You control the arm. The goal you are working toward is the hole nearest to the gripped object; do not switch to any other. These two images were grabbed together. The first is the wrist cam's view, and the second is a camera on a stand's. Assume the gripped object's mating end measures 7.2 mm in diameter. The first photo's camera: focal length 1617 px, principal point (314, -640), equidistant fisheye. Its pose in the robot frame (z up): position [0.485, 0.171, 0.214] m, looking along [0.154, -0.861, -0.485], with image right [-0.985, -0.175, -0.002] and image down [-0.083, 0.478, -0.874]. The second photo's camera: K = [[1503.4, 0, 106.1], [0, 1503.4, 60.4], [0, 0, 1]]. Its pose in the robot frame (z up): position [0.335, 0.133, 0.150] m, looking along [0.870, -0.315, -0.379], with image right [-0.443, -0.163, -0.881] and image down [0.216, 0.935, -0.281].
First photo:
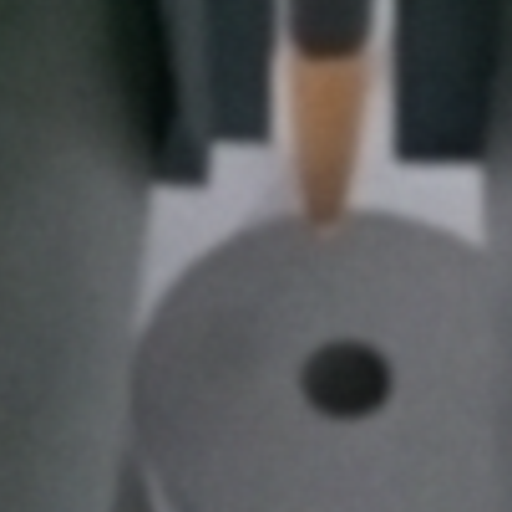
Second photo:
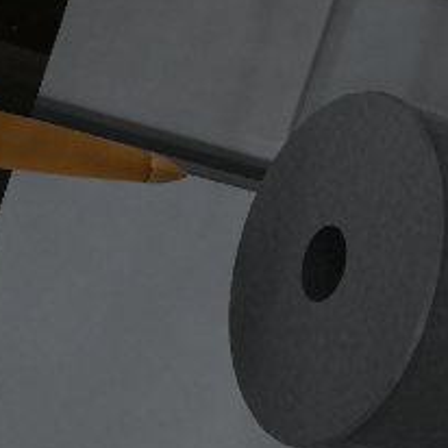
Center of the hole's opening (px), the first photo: (346, 379)
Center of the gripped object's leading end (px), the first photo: (323, 235)
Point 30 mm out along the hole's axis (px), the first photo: (350, 249)
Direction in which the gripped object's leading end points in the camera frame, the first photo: [-0.01, 0.82, 0.57]
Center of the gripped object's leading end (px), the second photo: (188, 175)
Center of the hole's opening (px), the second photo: (323, 263)
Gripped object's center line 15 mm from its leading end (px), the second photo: (84, 155)
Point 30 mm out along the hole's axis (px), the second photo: (118, 206)
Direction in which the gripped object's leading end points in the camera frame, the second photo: [0.88, 0.20, 0.43]
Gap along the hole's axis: 19 mm
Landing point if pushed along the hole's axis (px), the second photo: (313, 212)
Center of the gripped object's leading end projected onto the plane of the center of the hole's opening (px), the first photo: (323, 318)
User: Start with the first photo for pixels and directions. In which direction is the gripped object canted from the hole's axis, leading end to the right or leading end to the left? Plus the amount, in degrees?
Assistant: 1° left
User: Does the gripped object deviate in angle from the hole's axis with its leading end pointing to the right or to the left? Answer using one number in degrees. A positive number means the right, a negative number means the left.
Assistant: -1
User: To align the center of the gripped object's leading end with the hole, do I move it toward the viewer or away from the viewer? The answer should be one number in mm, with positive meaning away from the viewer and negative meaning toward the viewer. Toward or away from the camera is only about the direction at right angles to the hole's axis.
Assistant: -8
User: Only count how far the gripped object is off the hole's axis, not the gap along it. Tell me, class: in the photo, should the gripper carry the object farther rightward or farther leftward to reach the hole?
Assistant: It should carry it farther rightward.
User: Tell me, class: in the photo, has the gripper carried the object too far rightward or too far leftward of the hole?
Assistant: It has carried it too far leftward.
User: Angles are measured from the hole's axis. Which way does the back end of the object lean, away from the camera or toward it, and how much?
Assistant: Toward the camera, 6 degrees.
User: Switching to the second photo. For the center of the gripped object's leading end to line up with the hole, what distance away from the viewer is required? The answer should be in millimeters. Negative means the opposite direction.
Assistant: -6
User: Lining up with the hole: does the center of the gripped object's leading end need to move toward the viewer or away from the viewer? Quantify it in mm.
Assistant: 6 mm toward
